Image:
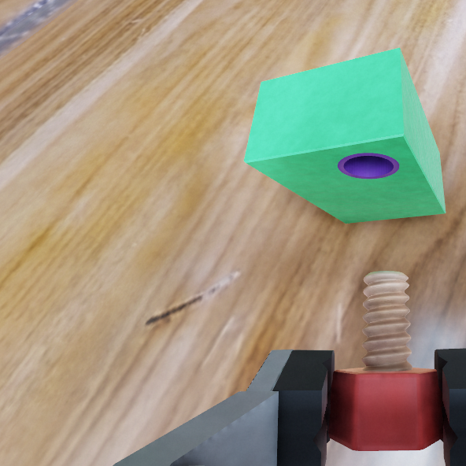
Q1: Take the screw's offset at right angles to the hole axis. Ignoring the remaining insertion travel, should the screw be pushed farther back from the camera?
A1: No.
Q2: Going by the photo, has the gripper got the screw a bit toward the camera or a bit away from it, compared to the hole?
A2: A bit away from the camera, 7.8 mm.
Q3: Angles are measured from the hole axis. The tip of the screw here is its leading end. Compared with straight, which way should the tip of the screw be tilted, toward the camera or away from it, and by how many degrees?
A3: Toward the camera, 3.6°
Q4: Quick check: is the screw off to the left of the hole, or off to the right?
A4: It's off to the right.
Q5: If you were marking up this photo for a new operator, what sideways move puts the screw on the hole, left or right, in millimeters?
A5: Left, 4.9 mm
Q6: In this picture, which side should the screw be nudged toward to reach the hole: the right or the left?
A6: It should be nudged toward the left.
